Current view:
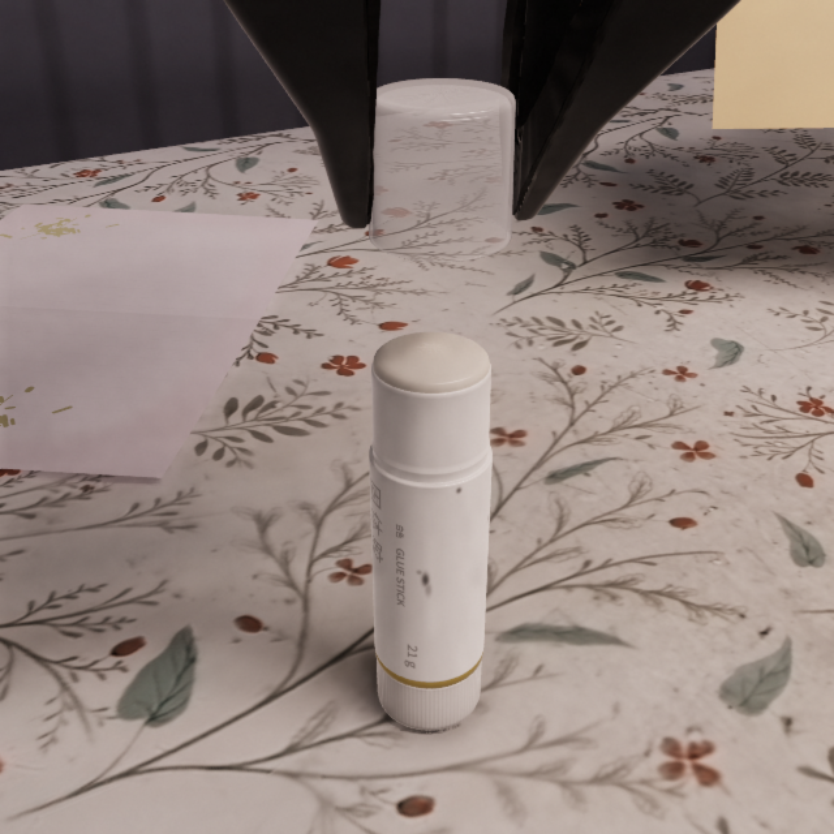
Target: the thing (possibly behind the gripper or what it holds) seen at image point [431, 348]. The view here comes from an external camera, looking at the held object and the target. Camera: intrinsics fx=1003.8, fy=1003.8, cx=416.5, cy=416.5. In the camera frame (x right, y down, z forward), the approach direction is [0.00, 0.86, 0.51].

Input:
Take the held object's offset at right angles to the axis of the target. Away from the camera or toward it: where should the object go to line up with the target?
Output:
Toward it
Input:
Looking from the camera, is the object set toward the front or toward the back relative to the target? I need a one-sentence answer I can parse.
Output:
It is set toward the back.
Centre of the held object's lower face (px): (440, 235)
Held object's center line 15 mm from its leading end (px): (440, 154)
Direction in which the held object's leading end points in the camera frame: [0.00, 0.86, 0.51]
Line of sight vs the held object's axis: 69°
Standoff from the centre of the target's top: 22.5 mm
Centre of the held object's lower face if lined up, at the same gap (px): (432, 237)
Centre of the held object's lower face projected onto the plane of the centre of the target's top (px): (438, 346)
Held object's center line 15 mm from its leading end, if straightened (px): (440, 154)
